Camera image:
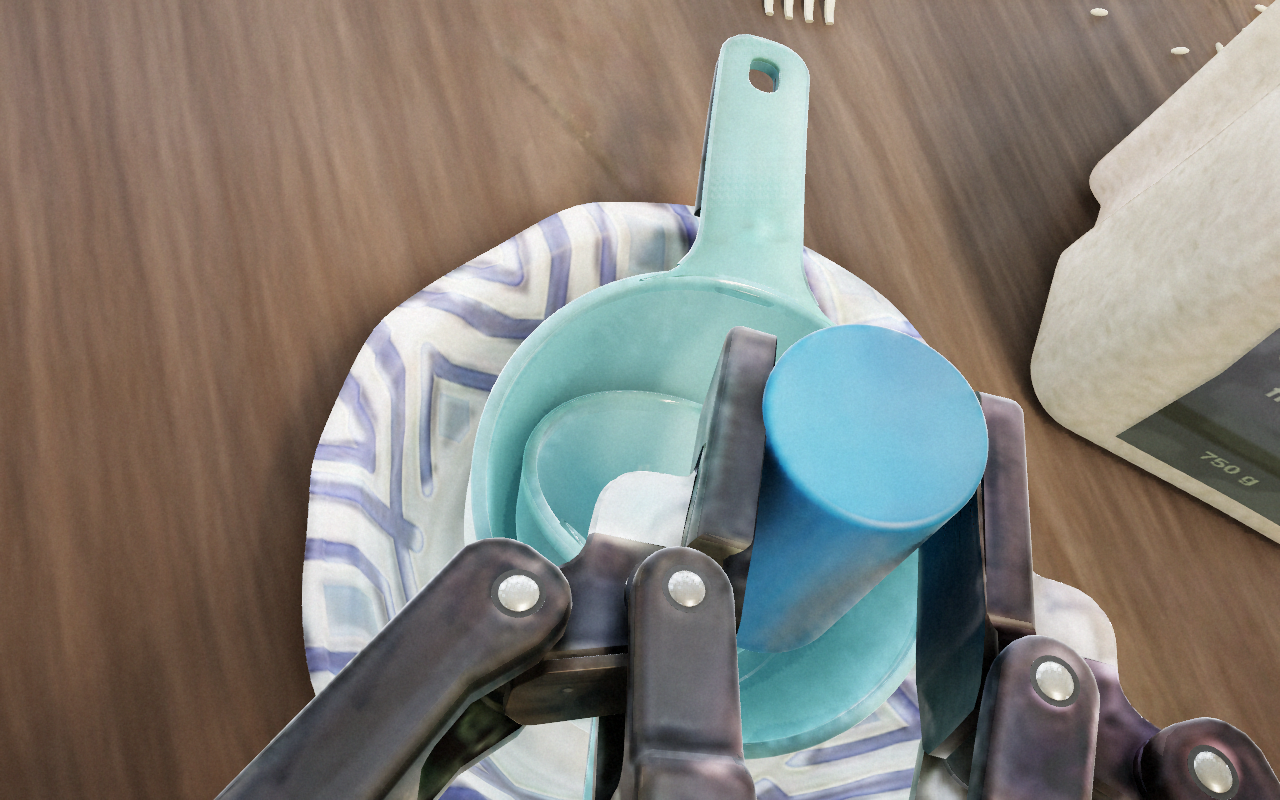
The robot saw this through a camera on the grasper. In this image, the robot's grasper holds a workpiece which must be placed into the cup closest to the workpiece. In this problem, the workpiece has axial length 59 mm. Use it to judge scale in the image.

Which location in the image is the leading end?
x=761, y=569

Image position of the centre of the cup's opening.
x=725, y=493

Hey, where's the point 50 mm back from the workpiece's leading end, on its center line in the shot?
x=857, y=449

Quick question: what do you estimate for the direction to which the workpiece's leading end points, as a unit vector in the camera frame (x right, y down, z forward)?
[-0.17, 0.46, 0.87]

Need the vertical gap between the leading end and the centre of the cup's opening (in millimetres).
2 mm

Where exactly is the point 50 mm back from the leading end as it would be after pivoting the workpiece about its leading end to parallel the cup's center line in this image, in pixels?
x=892, y=479

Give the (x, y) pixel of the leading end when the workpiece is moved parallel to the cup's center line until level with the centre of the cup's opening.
x=756, y=572

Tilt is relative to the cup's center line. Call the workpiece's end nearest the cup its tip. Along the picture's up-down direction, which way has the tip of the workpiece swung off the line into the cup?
Downward

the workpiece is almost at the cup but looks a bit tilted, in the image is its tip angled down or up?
its tip is angled down.

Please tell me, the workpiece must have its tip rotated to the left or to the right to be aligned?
To the left.

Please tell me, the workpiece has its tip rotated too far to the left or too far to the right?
Too far to the right.

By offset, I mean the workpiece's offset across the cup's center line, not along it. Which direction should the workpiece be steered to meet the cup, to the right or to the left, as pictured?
It should be steered to the left.

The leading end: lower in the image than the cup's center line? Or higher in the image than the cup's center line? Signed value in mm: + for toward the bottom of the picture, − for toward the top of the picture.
+14

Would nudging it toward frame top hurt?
No
